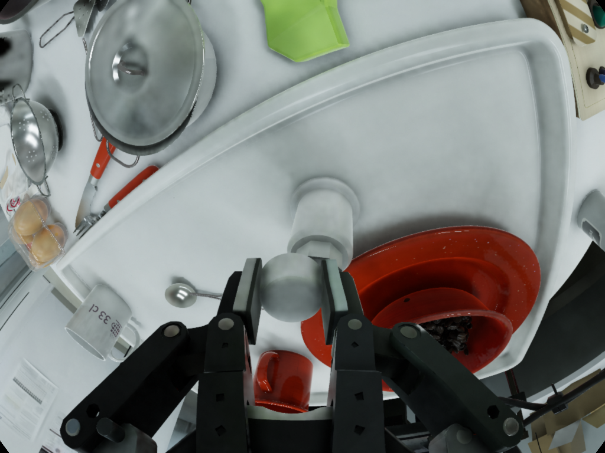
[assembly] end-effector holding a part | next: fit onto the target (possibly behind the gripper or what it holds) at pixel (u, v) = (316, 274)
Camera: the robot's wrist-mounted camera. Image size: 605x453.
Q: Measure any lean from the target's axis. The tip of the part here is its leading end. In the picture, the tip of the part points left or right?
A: left
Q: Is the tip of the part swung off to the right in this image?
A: No.
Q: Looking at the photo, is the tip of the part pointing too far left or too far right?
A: It's pointing too far left.
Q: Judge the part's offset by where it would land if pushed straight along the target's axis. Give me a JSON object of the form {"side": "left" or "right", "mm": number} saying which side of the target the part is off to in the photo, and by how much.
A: {"side": "left", "mm": 11.9}
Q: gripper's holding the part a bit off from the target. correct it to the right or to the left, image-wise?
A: to the right
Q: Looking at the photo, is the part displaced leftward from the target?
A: Yes
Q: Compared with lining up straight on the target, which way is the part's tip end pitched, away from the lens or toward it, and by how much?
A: Away from the lens, 14°
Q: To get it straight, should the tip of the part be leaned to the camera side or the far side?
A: Lean it 14° to the camera side.
